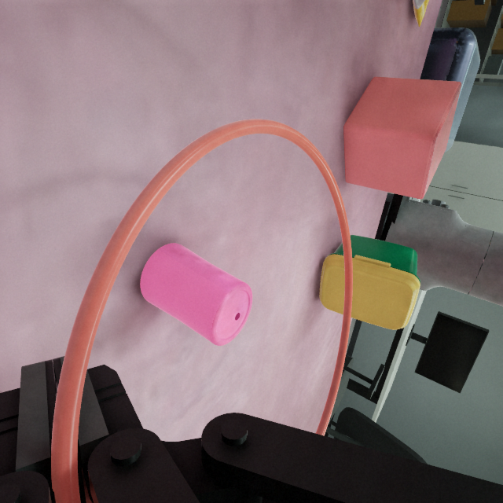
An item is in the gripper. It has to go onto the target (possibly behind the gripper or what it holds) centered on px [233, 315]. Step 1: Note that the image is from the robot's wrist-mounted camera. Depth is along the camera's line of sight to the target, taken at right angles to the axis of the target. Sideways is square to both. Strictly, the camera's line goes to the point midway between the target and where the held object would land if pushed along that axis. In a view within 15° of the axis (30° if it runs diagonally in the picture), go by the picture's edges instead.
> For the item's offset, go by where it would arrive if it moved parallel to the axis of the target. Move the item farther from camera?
Yes

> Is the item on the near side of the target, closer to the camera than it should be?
Yes

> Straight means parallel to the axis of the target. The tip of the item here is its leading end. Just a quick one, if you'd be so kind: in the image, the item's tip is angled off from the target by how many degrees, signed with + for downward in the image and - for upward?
+11°

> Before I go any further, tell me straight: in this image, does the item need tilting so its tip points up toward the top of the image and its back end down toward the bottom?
Yes

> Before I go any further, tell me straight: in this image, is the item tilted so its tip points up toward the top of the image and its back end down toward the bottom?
No

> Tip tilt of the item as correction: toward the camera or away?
As correction, the tip should be tilted 9° toward the camera.

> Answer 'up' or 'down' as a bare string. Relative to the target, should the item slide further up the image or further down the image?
up
